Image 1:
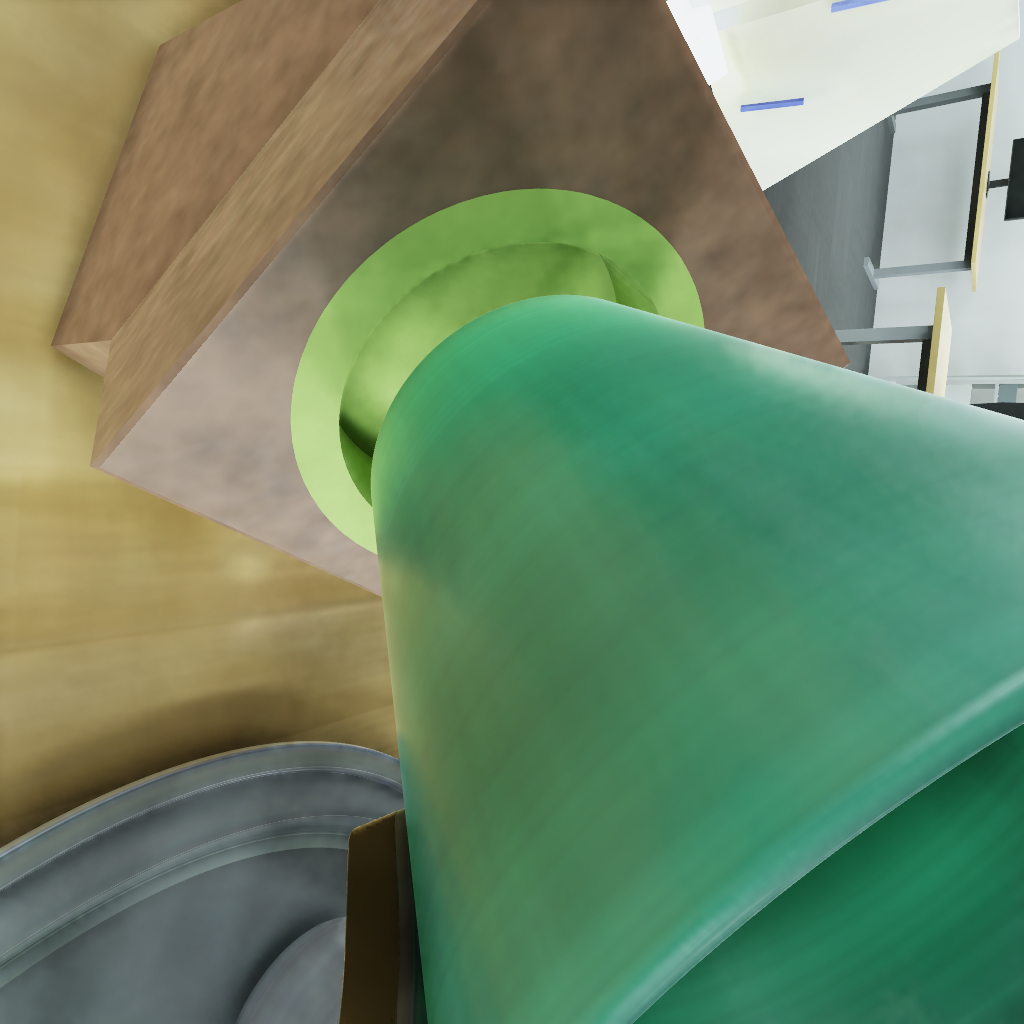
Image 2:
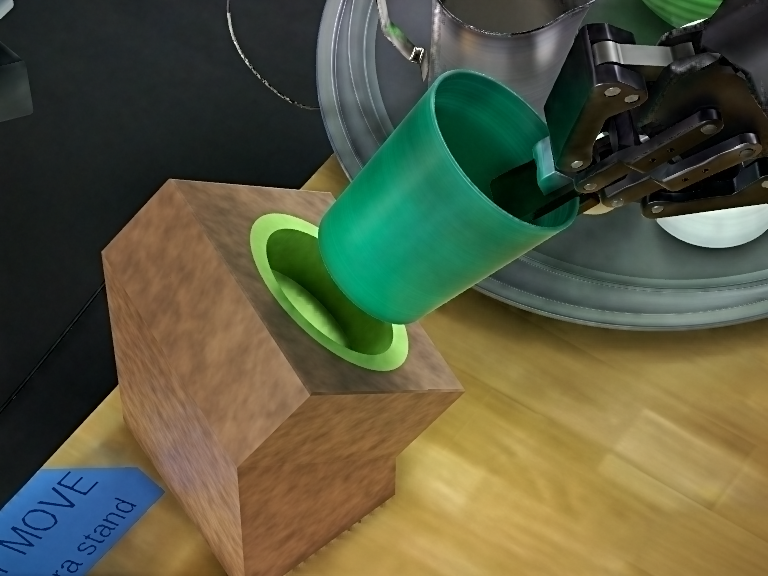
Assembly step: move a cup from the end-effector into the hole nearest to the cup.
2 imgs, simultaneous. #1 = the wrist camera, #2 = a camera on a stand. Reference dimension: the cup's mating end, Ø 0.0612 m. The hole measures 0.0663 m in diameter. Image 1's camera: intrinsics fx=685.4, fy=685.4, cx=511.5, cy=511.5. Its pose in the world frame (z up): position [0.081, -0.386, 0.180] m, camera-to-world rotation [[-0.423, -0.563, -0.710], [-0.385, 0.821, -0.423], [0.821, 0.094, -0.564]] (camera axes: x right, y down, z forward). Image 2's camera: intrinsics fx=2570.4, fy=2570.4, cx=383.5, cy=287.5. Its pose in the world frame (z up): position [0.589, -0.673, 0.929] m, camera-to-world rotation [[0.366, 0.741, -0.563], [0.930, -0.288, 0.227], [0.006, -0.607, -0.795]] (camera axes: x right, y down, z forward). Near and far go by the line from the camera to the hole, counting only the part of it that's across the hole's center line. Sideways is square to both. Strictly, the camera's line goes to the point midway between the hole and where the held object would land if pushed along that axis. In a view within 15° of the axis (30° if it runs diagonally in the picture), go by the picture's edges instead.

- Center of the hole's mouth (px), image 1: (514, 415)
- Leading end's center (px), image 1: (538, 463)
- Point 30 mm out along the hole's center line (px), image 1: (575, 514)
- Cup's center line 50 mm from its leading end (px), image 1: (709, 671)
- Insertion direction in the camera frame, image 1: [-0.33, -0.63, 0.70]
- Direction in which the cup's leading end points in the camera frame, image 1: [-0.34, -0.50, 0.80]
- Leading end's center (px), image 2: (370, 267)
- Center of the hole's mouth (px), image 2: (330, 291)
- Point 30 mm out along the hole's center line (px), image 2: (378, 243)
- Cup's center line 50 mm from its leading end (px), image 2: (451, 197)
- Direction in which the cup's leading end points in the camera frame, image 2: [-0.63, 0.55, 0.55]
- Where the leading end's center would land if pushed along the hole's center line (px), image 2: (336, 301)
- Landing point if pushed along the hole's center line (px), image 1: (498, 397)
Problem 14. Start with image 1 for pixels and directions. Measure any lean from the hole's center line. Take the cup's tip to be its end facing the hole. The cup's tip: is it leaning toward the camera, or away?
away
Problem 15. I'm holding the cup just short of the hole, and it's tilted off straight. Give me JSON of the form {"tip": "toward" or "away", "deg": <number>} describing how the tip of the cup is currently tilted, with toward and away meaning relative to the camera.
{"tip": "away", "deg": 8}
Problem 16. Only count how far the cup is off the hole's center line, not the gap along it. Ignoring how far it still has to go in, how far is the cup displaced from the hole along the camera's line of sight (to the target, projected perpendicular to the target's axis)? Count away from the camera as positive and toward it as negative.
-6 mm
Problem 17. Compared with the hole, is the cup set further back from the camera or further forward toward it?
Further forward
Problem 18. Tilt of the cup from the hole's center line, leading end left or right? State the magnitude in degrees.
Left, 4°
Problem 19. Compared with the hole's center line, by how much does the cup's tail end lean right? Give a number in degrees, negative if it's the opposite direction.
4
